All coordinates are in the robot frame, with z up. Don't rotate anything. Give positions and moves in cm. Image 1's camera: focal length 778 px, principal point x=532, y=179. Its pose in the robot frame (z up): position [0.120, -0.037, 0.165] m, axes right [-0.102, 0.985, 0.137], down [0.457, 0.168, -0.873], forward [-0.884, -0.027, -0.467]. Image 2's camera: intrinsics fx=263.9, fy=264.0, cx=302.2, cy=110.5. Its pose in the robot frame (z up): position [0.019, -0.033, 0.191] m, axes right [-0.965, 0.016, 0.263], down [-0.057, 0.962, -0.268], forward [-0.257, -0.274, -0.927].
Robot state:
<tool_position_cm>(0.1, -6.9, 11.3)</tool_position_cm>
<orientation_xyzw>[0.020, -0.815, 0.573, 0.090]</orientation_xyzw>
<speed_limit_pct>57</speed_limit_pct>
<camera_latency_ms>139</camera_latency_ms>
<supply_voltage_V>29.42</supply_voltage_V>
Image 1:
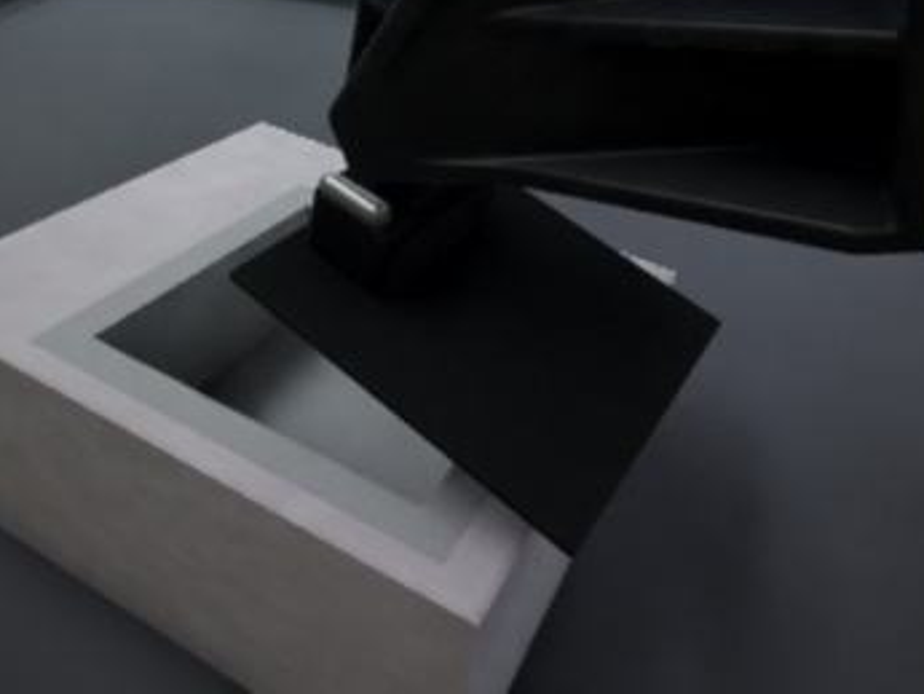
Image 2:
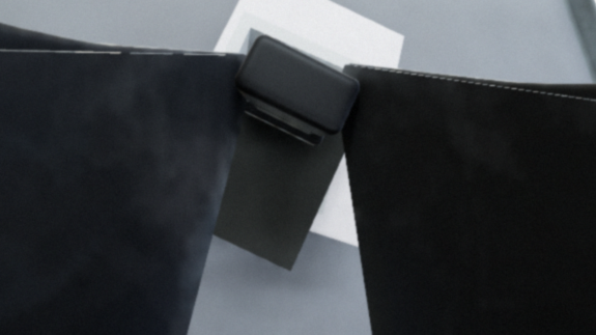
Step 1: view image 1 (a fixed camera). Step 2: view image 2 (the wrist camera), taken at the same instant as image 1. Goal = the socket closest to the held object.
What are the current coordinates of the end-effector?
(0.1, -6.9, 11.3)
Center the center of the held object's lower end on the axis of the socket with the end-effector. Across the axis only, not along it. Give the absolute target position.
(-0.9, -9.9, 11.3)
